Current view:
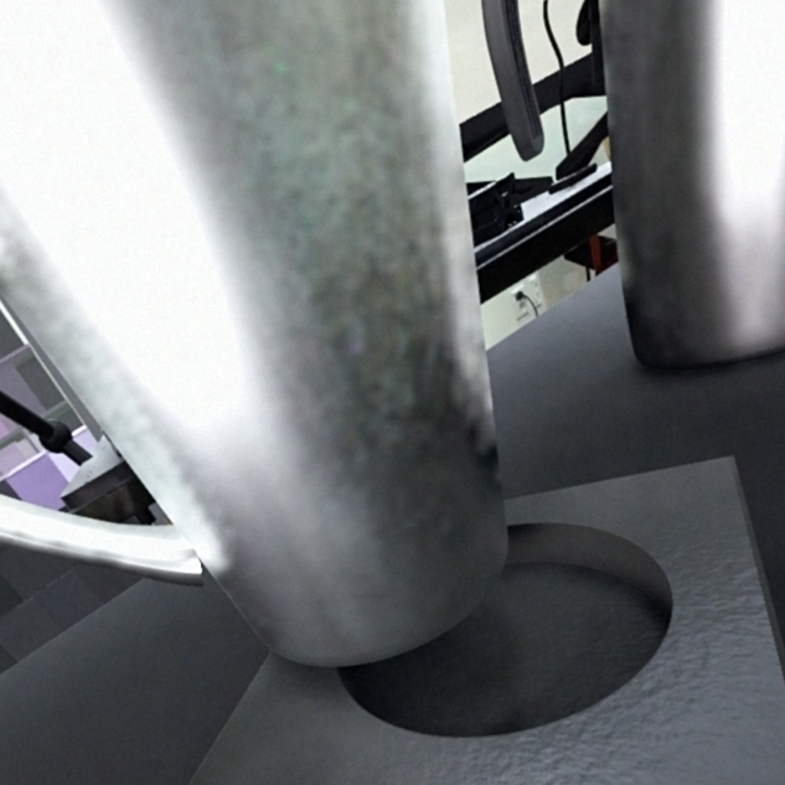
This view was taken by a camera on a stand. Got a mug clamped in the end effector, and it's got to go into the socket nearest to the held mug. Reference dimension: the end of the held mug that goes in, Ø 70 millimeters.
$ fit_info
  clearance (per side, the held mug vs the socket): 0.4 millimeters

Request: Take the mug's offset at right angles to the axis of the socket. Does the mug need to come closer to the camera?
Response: Yes.

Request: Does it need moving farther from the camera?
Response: No.

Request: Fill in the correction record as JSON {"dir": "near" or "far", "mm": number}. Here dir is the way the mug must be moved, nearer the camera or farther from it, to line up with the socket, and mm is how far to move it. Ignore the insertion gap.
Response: {"dir": "near", "mm": 20}

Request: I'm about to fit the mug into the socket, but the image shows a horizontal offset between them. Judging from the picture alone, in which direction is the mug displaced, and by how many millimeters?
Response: Left, 20 mm.

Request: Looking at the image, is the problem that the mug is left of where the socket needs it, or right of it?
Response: It's left of it.

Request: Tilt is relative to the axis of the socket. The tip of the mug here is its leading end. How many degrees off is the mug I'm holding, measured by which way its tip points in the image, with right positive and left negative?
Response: -2.2°

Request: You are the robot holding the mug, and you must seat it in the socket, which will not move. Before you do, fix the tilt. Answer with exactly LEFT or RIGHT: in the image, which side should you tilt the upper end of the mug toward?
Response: LEFT

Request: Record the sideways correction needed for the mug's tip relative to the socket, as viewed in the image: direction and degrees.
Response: Right, 2.2°

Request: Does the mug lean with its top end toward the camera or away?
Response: toward
